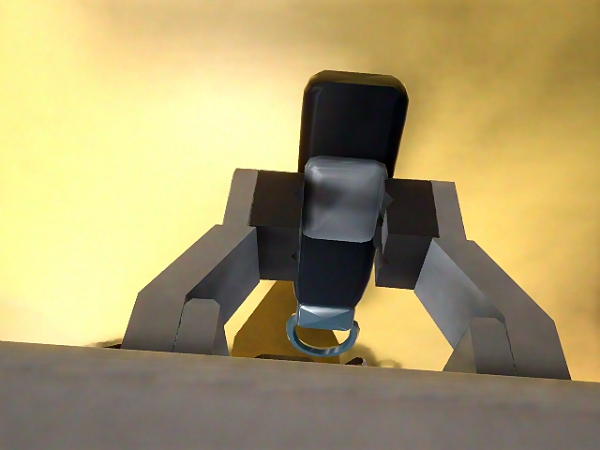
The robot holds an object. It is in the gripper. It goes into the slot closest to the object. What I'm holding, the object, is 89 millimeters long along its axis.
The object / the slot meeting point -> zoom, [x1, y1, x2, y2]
[150, 100, 500, 450]
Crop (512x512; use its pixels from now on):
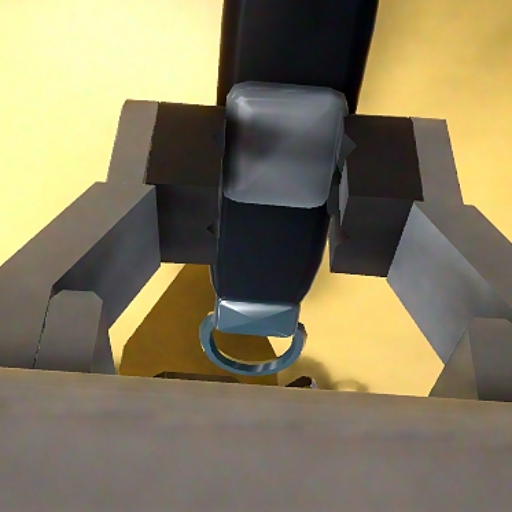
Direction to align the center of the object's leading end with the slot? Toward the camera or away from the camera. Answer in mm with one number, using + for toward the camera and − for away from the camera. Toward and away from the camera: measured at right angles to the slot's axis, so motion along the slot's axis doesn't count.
-2.8
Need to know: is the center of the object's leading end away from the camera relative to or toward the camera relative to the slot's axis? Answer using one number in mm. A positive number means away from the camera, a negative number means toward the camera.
-2.8
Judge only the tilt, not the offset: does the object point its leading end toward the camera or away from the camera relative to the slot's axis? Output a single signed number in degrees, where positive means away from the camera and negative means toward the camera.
-1
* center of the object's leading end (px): x=247, y=372
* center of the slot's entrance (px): x=197, y=389
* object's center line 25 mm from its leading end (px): x=258, y=295
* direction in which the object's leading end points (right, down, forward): [-0.05, 0.74, 0.67]
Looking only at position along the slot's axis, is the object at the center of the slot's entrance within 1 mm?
no
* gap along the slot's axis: 13.0 mm
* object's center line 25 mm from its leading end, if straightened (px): x=257, y=296
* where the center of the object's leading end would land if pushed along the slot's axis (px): x=243, y=405
